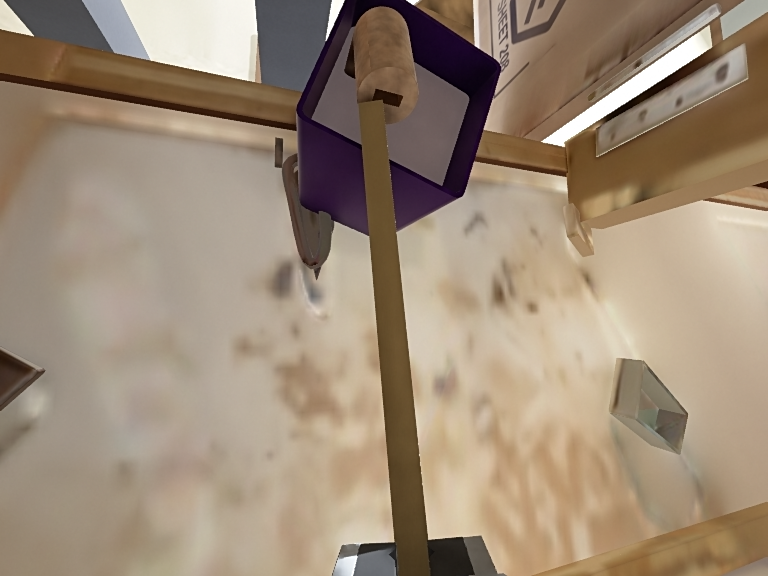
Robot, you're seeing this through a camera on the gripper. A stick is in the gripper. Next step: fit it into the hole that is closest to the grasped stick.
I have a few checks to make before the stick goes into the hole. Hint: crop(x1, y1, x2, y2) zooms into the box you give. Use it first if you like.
crop(300, 50, 430, 180)
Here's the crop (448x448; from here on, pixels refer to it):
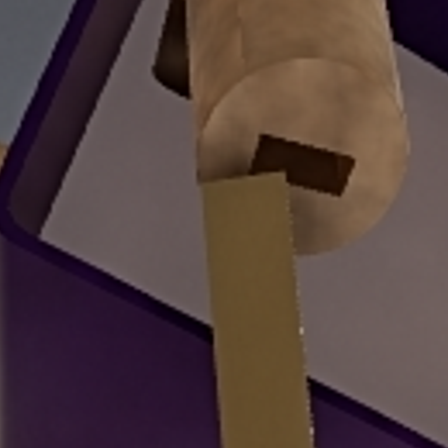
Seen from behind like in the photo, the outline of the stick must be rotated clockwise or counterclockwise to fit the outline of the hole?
clockwise
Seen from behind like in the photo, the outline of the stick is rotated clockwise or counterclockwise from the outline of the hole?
counterclockwise
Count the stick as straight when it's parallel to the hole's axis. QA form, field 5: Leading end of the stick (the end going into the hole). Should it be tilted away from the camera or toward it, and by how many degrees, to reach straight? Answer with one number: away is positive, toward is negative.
10°
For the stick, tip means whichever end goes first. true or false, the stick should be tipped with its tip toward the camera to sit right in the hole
false
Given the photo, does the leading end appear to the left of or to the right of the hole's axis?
left
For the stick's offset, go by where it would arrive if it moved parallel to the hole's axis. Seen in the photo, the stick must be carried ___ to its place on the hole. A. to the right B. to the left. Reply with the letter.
A
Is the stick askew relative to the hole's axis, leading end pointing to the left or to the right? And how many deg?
0°
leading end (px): (244, 188)
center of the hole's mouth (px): (302, 166)
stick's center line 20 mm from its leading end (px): (259, 351)
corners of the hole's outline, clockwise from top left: (260, 132), (357, 157), (341, 197), (248, 174)
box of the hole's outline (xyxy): [248, 132, 357, 197]
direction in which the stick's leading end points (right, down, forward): [-0.09, -0.97, 0.23]
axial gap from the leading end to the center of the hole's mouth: 2.4 mm
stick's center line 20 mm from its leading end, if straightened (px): (256, 327)
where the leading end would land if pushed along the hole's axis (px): (243, 172)
